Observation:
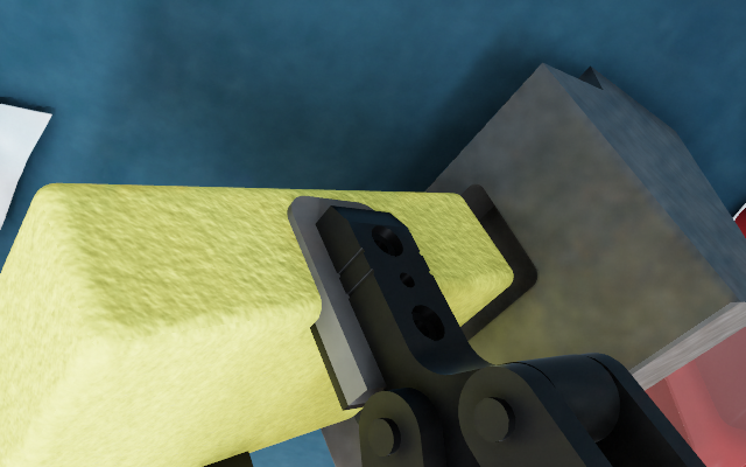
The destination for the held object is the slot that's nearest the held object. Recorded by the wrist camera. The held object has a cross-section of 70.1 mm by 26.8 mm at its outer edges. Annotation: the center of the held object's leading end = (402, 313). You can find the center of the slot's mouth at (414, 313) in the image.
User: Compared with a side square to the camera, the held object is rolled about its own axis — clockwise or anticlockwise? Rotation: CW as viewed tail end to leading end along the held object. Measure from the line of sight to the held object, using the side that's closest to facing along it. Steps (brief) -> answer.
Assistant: Across its leading end, its midline runs from (379, 273) to (427, 355)
Square to the camera, that would run from (393, 265) to (412, 362)
So it's rolled about 25° anticlockwise
Final answer: Anticlockwise
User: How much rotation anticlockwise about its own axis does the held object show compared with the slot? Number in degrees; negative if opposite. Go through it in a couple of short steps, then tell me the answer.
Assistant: Across its leading end, its midline runs from (379, 273) to (427, 355)
Matched to the slot, that would run from (378, 274) to (428, 355)
So it's rolled about 1° clockwise
Final answer: -1
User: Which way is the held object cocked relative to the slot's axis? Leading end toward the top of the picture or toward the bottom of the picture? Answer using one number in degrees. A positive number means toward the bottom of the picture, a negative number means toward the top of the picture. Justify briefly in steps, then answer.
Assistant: Leading end at (402, 313)
50 mm back along its center line: (248, 342)
If it were straight, that would be at (240, 319)
The difference has a component of 23.6 px toward the bottom of the picture
At about 4.83 px/mm, that's 23.6 / 4.83 = 4.9 mm
Its tail end leans asin(4.9 / 50) = 6° that way, so its leading end points toward the top of the picture
Final answer: -6
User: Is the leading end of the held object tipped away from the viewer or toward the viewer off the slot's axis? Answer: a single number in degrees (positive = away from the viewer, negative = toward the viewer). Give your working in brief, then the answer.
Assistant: If it were straight, the held object would be seen about 43° from end-on
It's seen about 41° from end-on
Its tail end leans 43 - 41 = 2° toward the viewer, so its leading end points away from the viewer
Final answer: 2
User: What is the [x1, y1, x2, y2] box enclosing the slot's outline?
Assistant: [321, 178, 542, 431]
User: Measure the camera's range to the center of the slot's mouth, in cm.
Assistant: 17.5 cm
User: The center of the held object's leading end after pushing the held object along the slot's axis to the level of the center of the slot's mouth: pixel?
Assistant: (412, 312)
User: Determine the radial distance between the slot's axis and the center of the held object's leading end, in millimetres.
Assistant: 0.8
